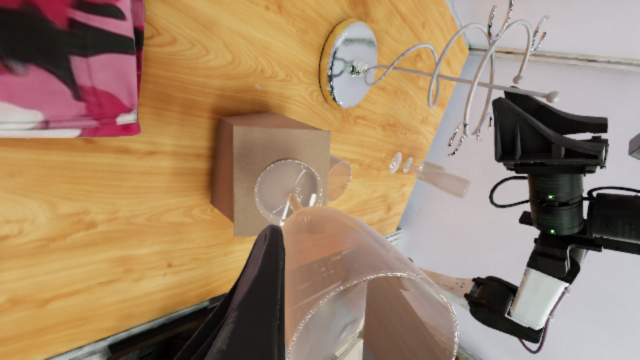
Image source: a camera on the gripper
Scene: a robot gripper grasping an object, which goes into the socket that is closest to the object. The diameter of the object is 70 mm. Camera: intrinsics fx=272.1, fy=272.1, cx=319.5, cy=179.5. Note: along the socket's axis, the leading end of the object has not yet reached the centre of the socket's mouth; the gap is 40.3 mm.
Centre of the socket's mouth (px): (287, 188)
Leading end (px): (289, 193)
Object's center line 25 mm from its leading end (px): (292, 199)
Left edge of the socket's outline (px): (256, 190)
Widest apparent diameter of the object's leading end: 69 px
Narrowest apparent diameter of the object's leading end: 66 px
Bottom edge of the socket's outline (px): (288, 217)
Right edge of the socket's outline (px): (317, 187)
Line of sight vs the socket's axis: 13.9 degrees
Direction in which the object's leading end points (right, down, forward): [-0.22, -0.17, 0.96]
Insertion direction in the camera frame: [-0.22, -0.19, 0.96]
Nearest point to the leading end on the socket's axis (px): (292, 197)
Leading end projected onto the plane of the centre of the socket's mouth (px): (285, 185)

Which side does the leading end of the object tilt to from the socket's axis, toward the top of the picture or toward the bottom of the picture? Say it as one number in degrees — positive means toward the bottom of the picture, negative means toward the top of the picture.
0.8

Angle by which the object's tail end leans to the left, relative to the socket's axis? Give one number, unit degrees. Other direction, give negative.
-0.3

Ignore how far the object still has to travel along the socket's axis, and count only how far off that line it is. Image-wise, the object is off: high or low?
High
